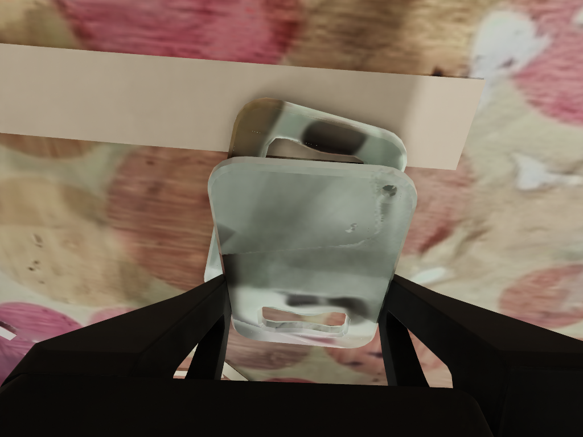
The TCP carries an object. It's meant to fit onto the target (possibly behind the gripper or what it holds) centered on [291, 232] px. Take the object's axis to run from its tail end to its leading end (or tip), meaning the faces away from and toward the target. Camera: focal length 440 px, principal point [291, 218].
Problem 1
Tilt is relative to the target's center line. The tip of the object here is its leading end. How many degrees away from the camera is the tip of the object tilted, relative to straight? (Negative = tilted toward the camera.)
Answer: -7.5°

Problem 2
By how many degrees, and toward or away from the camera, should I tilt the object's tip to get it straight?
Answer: 7.5 degrees, away from the camera.

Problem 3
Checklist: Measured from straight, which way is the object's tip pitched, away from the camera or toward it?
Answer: The tip is pitched 7.5° toward the camera.

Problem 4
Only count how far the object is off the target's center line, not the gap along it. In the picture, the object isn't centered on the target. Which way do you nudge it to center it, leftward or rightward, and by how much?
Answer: Leftward, 5.5 mm

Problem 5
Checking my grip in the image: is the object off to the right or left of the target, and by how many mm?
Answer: Right, 5.5 mm

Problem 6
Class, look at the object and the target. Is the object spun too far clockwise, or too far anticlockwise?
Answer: anticlockwise

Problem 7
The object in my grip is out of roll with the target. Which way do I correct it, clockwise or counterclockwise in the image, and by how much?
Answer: Clockwise, by 13.1°.

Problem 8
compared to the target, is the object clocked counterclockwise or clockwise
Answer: counterclockwise
